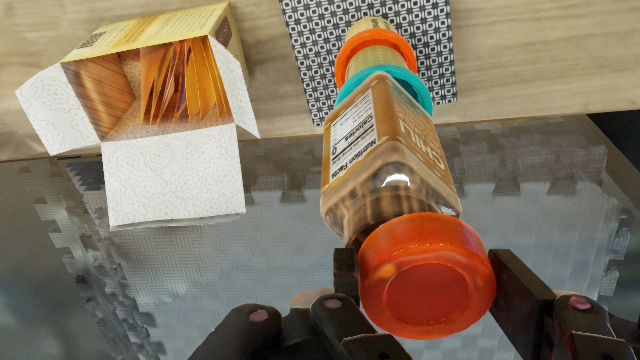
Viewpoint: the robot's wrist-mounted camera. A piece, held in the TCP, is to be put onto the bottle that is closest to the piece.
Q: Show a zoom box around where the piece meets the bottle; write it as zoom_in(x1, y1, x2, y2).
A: zoom_in(330, 60, 630, 360)
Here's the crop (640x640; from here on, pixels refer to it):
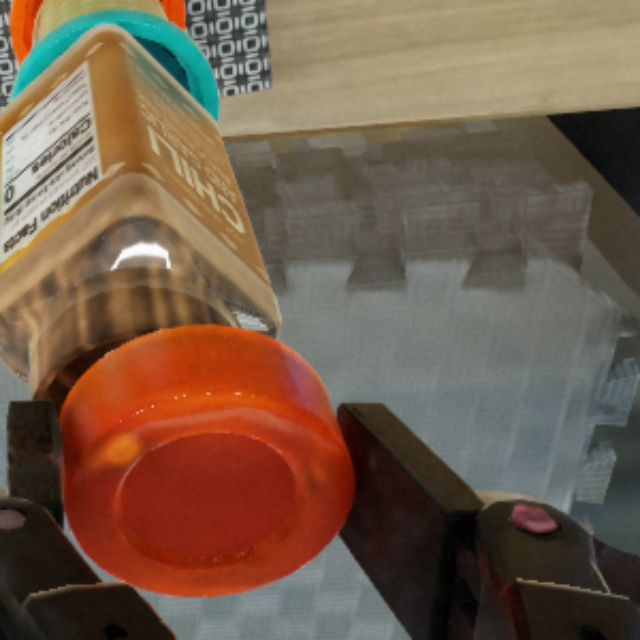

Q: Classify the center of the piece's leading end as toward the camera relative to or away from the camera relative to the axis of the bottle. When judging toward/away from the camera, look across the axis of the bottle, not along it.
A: Away

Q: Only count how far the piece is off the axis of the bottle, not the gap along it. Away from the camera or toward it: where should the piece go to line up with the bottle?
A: Toward it

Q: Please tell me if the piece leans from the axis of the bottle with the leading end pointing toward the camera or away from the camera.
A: Away

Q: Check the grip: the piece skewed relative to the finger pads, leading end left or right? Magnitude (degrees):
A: Right, 0.3°

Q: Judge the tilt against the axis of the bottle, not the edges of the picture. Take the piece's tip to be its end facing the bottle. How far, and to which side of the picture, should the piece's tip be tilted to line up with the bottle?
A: 1.5° to the right

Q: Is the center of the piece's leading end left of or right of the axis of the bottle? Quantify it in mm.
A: Right, 7.6 mm

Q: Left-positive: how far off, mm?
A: -7.6 mm

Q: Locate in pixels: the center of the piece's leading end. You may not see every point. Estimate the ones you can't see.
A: [192, 434]

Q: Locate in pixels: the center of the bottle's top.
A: [142, 419]

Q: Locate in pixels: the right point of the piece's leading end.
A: [332, 412]

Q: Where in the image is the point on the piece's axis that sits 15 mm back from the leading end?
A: [208, 502]

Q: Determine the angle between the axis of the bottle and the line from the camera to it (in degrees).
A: 43.7°

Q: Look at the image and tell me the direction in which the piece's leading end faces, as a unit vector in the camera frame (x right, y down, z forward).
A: [0.01, -0.54, 0.84]

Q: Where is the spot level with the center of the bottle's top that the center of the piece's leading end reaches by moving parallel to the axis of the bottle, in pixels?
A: [190, 424]

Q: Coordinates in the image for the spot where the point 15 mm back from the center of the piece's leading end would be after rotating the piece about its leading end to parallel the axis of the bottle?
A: [206, 504]

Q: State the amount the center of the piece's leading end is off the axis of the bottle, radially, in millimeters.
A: 8.1 mm
